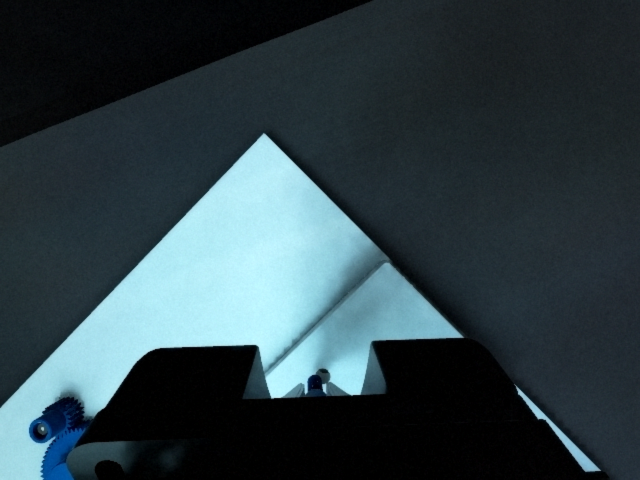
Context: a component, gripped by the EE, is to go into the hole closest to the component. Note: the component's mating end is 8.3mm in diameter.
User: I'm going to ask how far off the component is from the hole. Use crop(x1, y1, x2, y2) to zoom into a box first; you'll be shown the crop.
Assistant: crop(270, 340, 370, 440)
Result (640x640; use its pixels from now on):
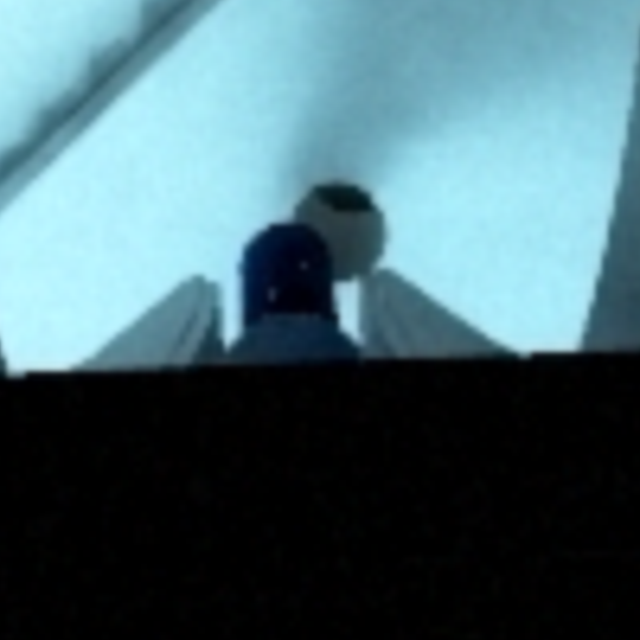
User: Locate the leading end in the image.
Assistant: [285, 265]
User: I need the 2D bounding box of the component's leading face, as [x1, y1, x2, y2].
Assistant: [239, 219, 332, 311]
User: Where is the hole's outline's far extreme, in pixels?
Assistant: [328, 280]
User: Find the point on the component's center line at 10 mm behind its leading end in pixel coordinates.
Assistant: [288, 322]
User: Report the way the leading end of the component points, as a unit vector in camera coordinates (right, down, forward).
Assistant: [-0.04, -0.01, 1.00]
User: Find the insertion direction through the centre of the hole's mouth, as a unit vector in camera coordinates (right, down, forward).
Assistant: [0.09, 0.00, 1.00]
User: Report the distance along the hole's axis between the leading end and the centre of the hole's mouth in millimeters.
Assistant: 7 mm
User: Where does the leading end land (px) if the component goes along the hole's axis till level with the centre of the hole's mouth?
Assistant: [294, 231]
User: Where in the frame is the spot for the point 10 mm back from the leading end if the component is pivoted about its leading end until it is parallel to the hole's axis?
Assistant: [272, 321]
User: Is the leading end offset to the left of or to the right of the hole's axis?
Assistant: Left
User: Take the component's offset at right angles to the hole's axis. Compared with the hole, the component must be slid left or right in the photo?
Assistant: Right
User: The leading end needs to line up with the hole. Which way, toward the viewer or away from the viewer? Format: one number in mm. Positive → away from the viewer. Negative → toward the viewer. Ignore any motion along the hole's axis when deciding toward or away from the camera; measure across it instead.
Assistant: -1
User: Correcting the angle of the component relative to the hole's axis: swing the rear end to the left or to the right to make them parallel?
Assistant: Left
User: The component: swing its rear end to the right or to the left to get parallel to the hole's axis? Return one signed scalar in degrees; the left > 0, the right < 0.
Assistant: 8
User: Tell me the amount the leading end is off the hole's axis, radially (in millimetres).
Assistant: 4 mm
